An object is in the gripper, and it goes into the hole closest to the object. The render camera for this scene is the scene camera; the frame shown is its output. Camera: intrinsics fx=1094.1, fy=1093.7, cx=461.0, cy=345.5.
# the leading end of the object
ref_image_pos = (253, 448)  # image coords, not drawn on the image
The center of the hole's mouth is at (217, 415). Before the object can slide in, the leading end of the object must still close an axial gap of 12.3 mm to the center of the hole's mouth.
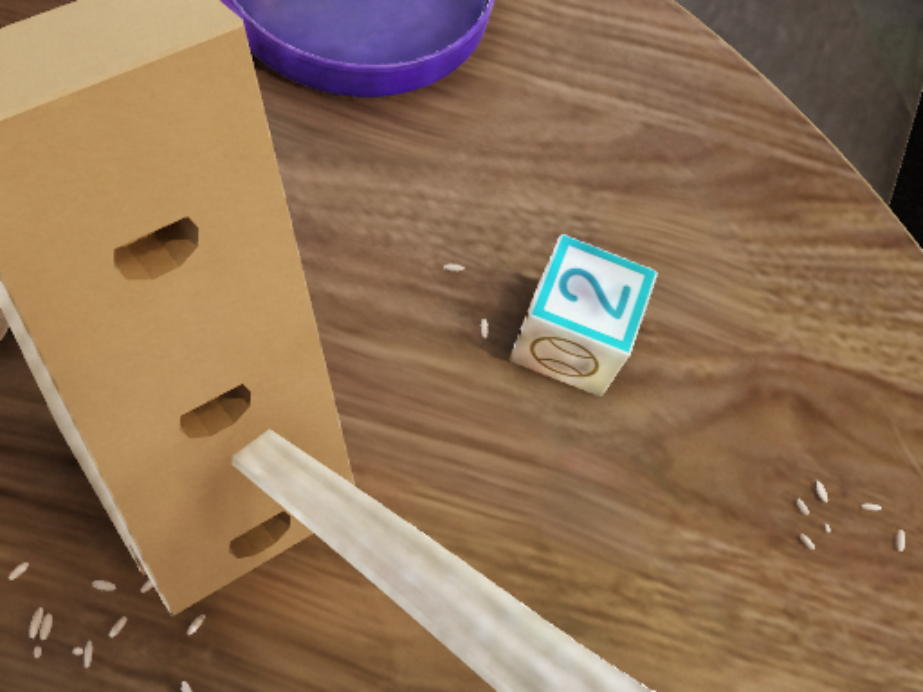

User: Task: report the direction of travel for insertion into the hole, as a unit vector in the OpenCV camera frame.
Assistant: [-0.57, -0.55, 0.61]
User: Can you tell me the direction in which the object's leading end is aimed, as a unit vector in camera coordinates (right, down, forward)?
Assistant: [-0.70, -0.38, 0.61]
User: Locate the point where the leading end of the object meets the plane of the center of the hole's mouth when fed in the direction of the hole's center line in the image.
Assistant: (224, 409)
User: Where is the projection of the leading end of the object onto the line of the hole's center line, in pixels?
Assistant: (245, 454)
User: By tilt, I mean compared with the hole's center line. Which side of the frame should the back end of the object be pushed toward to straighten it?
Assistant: Left
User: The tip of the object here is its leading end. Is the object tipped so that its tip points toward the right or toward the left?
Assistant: Its tip points toward the left.
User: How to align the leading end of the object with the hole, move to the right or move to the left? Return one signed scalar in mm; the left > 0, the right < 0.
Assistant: +2
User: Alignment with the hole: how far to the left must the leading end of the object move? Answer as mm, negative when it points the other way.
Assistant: +2
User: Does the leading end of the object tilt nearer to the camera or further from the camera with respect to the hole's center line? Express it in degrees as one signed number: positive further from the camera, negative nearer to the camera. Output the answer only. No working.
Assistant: +4
